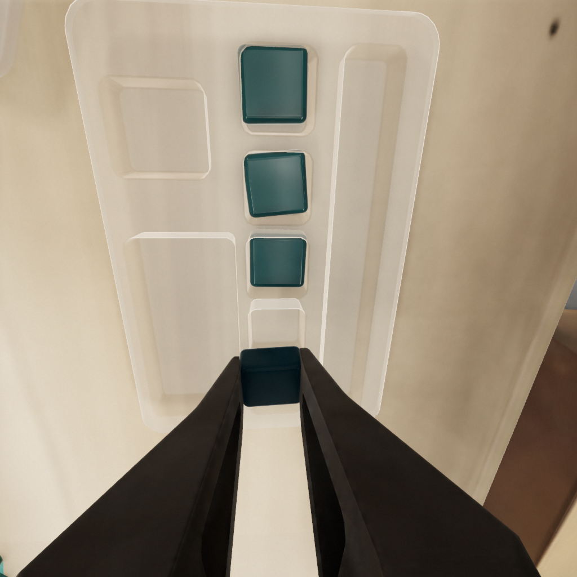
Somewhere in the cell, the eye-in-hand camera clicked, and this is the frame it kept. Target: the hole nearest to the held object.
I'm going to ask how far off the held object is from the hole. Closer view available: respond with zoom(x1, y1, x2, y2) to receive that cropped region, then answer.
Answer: zoom(210, 280, 350, 420)
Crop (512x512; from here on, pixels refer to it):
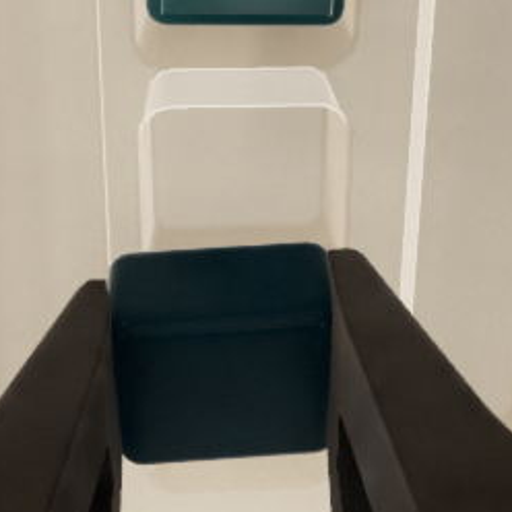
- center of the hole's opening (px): (244, 205)
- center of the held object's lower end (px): (222, 313)
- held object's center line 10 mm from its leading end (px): (226, 398)
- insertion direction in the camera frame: [-0.08, -0.40, 0.91]
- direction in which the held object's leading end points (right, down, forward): [-0.08, -0.57, 0.82]

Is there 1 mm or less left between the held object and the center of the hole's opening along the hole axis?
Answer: no
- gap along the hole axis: 1.5 cm
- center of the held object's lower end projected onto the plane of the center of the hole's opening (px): (218, 228)

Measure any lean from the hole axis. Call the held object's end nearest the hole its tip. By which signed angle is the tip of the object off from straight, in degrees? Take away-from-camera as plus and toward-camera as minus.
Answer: -11°

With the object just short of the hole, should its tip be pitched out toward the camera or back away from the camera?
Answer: Back away from the camera

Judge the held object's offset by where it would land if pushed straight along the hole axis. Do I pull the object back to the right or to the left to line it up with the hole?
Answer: right

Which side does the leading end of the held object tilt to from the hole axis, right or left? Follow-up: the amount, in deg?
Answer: 1° right

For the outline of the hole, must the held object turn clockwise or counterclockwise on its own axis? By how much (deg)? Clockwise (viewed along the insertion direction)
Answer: 3° clockwise
